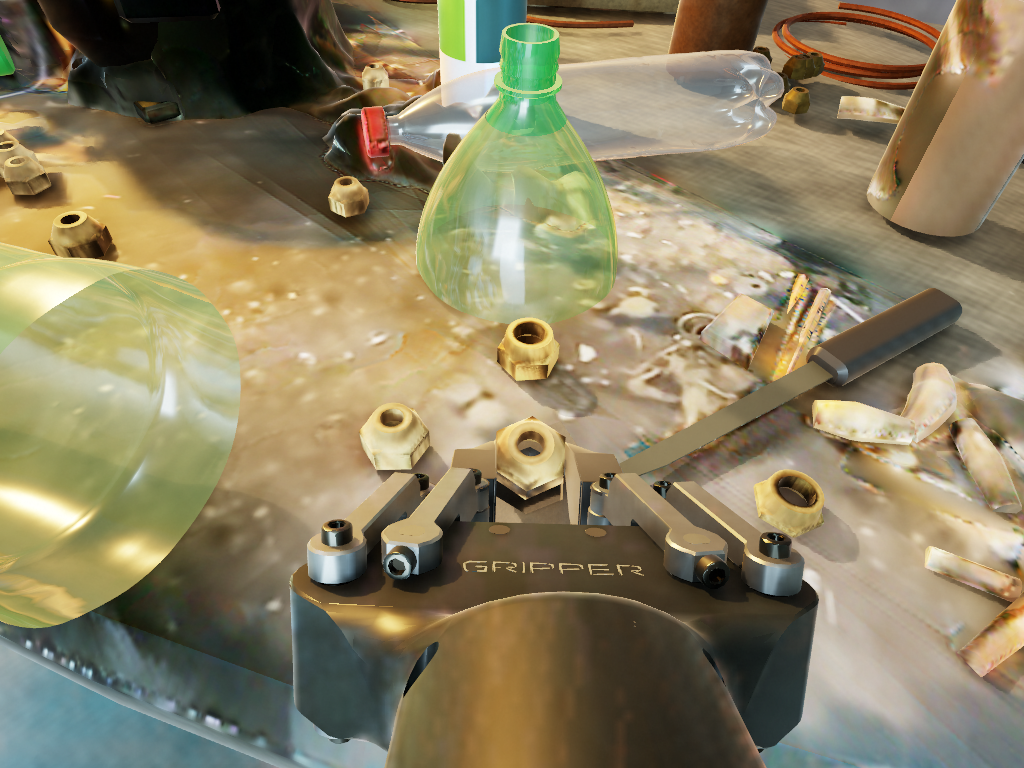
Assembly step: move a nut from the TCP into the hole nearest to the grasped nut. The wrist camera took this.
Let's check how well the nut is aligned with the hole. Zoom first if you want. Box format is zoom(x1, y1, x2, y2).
zoom(430, 360, 590, 520)
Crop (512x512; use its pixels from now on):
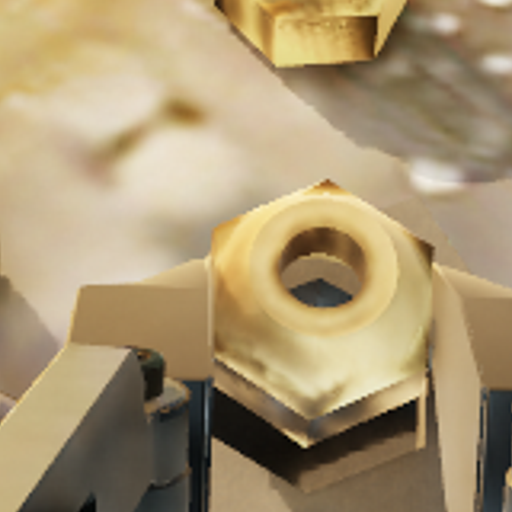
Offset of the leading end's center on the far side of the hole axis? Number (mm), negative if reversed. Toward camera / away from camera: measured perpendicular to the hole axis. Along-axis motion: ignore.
3
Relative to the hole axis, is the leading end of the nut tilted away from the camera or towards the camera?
away
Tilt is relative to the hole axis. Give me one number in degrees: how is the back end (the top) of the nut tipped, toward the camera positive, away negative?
+16°
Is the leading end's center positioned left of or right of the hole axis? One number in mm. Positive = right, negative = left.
0
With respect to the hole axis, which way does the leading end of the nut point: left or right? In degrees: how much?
1° left
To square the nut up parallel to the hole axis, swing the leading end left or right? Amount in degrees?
1° right
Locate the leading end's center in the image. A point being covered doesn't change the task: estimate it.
[314, 329]
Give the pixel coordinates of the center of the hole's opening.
[313, 380]
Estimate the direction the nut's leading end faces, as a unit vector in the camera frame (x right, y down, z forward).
[-0.03, 0.46, 0.89]
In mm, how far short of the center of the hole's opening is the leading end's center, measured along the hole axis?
6 mm
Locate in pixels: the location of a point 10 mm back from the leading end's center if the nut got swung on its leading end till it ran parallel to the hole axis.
[319, 274]
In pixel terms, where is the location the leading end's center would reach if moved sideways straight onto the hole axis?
[316, 351]
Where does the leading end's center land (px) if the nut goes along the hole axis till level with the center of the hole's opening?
[311, 359]
